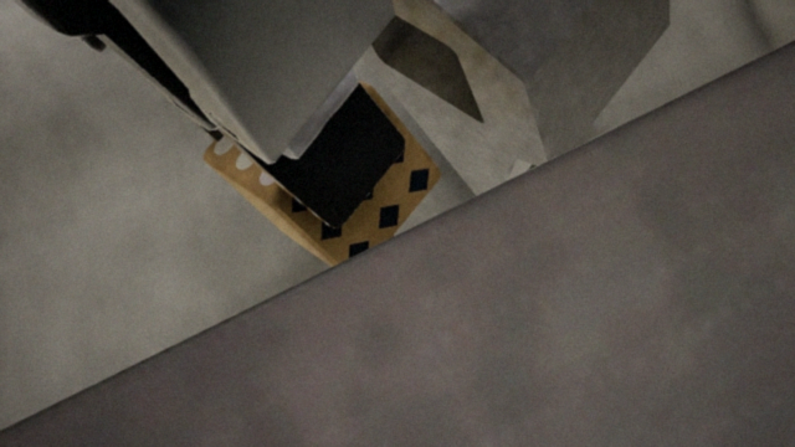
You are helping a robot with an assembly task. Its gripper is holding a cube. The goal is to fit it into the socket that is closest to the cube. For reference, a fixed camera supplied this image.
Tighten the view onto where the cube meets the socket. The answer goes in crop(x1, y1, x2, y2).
crop(220, 0, 570, 350)
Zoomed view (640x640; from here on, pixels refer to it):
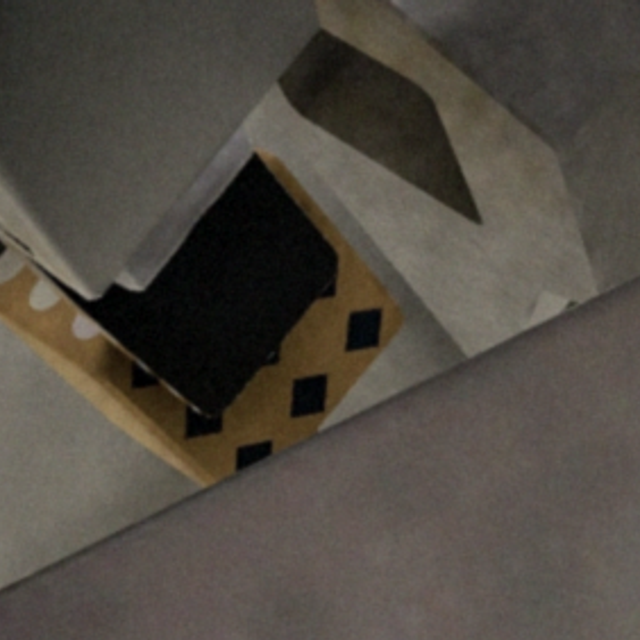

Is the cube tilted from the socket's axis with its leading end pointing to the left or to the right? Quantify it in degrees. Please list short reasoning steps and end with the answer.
Leading end at (272, 203)
20 mm back along its center line: (156, 340)
If it were straight, that would be at (158, 341)
The difference has a component of 2.3 px to the left
At about 9.18 px/mm, that's 2.3 / 9.18 = 0.3 mm
Its rear end leans asin(0.3 / 20) = 1° that way, so its leading end points to the right
Answer: 1° right

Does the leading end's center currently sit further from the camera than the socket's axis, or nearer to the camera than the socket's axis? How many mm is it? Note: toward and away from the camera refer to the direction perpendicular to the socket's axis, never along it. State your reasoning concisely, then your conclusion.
Leading end at (272, 203), socket at (353, 101)
Gap along the axis ≈ 15.6 mm
Pushed straight in, it lands at (360, 98)
Its miss has a component of 7.0 px nearer to the camera
Scale that way ≈ 2.41 px/mm
Offset = 7.0 / 2.41 = 2.9 mm
Answer: 2.9 mm nearer

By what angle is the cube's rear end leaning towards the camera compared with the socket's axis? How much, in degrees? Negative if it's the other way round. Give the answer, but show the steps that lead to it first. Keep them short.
If it were straight, the cube would be seen about 79° from end-on
It's seen about 78° from end-on
Its rear end leans 79 - 78 = 1° nearer to the camera, so its leading end points further from the camera
Answer: 1

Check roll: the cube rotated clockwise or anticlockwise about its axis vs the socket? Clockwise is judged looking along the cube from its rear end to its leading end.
anticlockwise

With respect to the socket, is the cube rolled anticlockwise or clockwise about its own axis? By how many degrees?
22° anticlockwise
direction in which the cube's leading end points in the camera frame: [0.63, -0.76, 0.14]
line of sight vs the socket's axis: 75°
